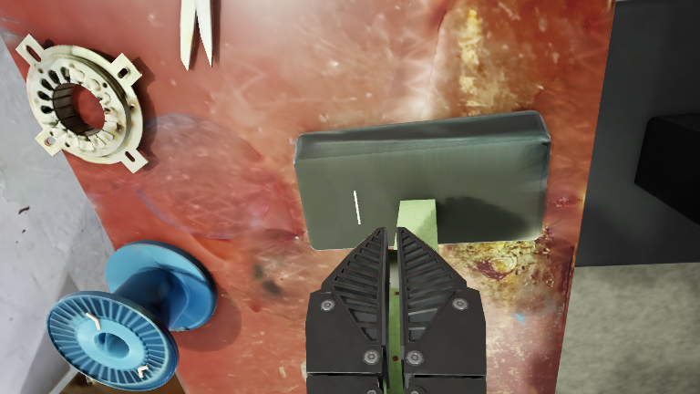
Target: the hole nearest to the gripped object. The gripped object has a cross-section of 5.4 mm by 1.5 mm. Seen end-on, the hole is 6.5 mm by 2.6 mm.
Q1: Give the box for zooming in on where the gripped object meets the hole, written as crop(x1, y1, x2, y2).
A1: crop(350, 230, 450, 330)
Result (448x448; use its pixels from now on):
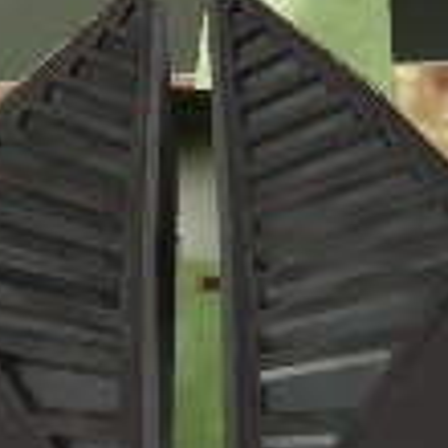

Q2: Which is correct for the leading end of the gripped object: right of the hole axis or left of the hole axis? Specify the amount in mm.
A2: left, 2.5 mm

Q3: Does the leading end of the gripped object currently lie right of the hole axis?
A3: no

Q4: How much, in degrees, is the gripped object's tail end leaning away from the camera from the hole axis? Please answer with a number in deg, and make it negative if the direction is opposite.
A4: -22

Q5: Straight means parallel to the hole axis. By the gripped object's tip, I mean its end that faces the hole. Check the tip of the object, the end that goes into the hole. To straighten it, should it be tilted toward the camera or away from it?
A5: Toward the camera

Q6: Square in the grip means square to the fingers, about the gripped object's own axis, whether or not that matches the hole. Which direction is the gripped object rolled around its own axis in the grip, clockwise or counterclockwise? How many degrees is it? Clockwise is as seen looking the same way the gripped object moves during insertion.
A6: Hard to tell from this view: probably between 24° clockwise and 9° counterclockwise. I'd look again from closer, or from another side.

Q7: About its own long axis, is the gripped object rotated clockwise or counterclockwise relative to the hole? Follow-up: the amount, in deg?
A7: Can't tell exactly from this view: somewhere between 12° clockwise and 21° counterclockwise. A closer look or another angle would help.

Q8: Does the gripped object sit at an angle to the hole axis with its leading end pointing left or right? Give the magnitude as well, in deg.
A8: left, 1°
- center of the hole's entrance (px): [228, 284]
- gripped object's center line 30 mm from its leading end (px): [193, 120]
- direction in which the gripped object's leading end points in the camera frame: [0.13, 0.68, 0.73]
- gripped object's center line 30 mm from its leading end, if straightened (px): [183, 49]
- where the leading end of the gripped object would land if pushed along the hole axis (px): [207, 281]
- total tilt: 22°
